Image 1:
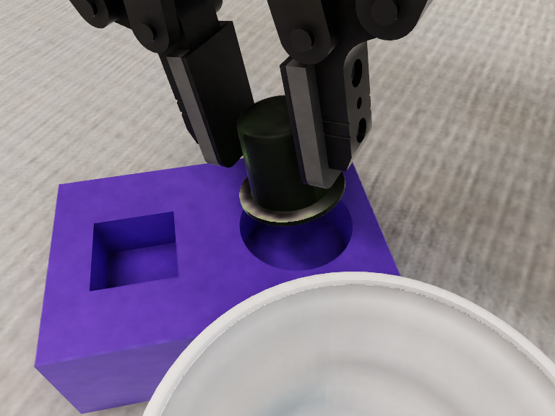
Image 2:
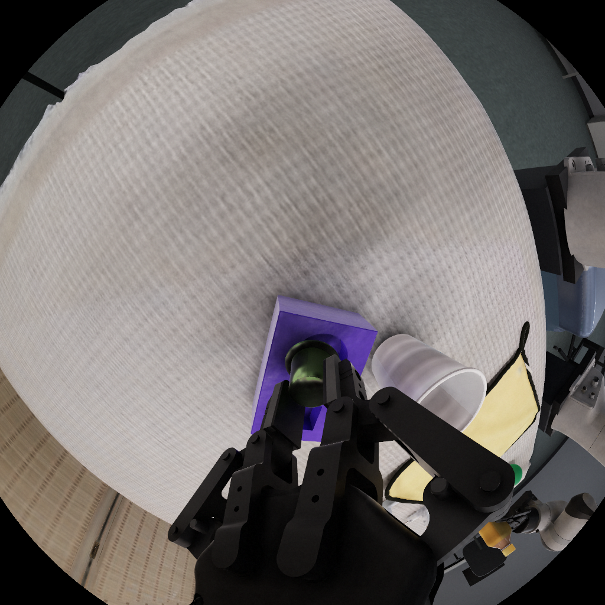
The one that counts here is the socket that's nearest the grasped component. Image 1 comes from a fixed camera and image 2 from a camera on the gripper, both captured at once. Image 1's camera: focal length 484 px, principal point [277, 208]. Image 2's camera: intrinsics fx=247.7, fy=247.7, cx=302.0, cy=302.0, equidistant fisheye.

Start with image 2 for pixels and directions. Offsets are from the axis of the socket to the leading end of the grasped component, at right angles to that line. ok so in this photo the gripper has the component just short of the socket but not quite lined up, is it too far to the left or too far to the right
too far to the left

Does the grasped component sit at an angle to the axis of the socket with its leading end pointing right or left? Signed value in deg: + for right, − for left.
13

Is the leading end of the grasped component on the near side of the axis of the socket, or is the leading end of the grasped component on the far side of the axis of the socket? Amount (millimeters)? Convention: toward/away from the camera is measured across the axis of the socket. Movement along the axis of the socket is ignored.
Near side, 4.3 mm

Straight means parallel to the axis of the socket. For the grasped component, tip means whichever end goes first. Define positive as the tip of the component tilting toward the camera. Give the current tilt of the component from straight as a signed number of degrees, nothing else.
2

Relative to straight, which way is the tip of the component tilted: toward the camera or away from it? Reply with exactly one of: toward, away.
toward
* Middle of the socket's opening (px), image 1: [295, 222]
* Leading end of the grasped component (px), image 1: [292, 189]
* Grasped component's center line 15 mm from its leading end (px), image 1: [284, 152]
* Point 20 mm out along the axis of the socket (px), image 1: [297, 180]
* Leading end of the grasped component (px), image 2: [312, 363]
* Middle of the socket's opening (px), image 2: [321, 359]
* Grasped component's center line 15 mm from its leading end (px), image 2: [311, 377]
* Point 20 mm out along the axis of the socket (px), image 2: [327, 375]
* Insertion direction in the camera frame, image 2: [-0.12, -0.27, 0.96]
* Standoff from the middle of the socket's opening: 8.2 mm
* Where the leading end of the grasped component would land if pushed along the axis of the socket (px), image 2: [310, 357]
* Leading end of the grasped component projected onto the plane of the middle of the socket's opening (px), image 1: [291, 205]

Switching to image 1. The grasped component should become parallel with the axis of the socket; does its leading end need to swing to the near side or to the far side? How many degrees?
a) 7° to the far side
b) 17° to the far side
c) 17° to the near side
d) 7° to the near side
a
